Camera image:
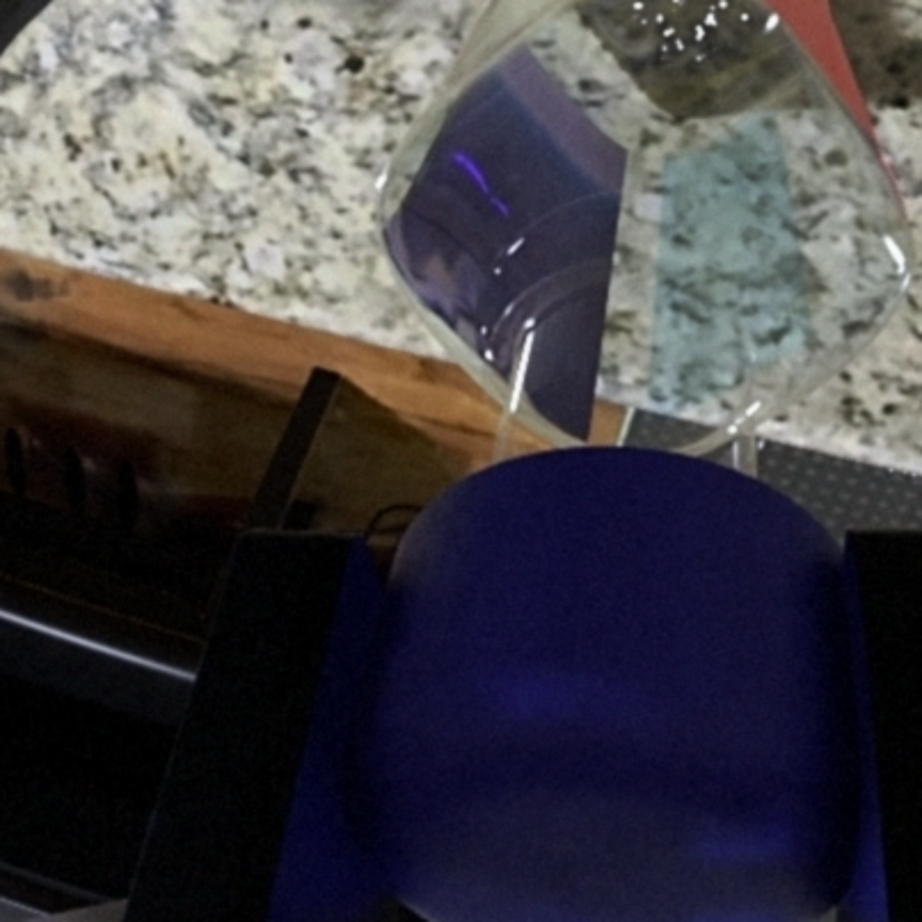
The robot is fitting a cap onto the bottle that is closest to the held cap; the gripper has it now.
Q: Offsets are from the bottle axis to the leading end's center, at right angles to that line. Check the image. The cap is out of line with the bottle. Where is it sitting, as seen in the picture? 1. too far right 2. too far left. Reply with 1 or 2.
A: 1
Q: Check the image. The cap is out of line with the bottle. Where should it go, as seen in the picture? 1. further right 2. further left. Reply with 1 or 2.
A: 2
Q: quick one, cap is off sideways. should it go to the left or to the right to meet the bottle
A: to the left
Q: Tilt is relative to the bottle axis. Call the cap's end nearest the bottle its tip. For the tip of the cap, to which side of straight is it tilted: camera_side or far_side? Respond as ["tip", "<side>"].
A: ["tip", "camera_side"]
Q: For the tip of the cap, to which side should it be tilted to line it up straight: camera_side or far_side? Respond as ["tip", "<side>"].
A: ["tip", "far_side"]
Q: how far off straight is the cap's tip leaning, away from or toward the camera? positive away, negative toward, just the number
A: -2°
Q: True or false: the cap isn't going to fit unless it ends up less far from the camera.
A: False
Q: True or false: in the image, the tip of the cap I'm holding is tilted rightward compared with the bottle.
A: True
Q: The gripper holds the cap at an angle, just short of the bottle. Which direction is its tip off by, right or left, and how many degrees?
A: Right, 2 degrees
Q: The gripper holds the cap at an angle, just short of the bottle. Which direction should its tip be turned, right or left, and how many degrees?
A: Left, 2 degrees
